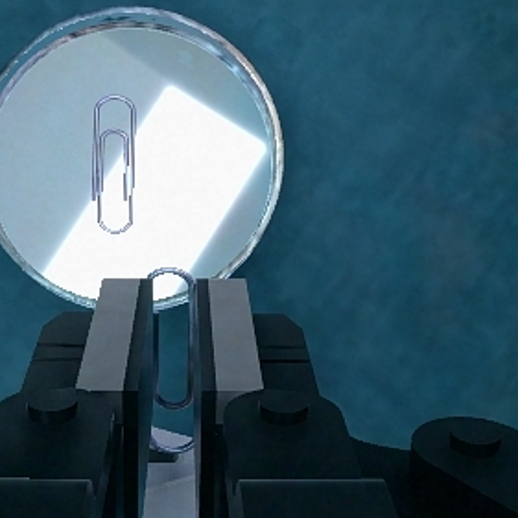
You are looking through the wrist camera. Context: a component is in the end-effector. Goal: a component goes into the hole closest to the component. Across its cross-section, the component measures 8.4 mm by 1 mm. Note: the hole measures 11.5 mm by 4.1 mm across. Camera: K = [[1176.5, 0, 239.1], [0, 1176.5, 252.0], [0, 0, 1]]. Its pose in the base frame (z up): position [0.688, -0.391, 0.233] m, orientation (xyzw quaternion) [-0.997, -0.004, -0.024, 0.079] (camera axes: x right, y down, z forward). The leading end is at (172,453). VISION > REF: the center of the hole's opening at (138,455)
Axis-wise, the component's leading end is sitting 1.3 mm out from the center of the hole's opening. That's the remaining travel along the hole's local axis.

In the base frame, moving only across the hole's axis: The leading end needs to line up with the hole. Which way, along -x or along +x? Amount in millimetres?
4.9 mm -x
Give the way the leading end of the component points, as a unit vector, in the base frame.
[0.00, -0.88, -0.48]
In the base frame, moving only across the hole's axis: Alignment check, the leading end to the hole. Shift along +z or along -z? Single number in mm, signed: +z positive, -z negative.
-1.5
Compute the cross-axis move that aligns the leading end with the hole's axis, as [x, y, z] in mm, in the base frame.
[-4.9, 0.8, -1.5]
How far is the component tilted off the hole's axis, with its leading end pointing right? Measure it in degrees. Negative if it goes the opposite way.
0.2
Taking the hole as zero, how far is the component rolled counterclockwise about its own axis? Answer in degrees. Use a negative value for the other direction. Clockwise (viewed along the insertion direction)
-6.8
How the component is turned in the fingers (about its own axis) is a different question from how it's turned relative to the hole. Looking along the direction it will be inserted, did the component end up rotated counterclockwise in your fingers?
No
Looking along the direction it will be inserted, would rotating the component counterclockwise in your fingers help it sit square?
Yes
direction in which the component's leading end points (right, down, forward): [-0.02, 0.94, 0.34]
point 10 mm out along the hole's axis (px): (138,393)
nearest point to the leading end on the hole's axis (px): (138,447)
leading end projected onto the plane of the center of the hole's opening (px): (172,461)
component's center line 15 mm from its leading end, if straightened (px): (173,357)
